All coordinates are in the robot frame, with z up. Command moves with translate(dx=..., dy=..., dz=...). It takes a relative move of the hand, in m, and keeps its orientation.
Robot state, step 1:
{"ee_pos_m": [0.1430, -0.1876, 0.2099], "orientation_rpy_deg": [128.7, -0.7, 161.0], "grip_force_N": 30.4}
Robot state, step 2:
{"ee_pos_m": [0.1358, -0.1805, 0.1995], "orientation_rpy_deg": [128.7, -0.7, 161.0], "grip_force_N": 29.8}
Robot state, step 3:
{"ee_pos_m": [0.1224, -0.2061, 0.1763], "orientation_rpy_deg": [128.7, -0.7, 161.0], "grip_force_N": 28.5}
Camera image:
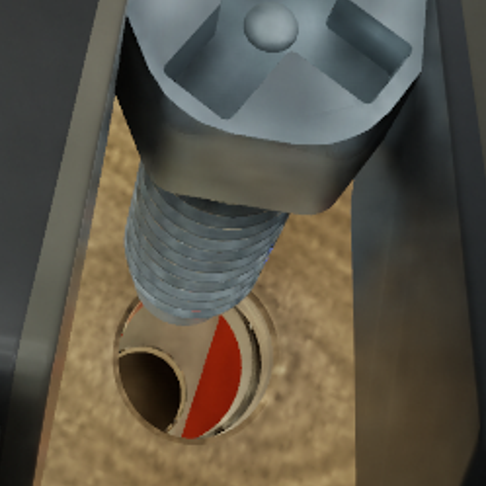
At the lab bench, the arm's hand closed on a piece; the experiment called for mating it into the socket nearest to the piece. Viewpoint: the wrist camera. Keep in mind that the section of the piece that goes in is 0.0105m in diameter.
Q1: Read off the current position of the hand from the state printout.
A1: [0.1224, -0.2061, 0.1763]
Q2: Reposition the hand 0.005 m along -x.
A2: translate(dx=-0.0050, dy=0.0000, dz=0.0000)
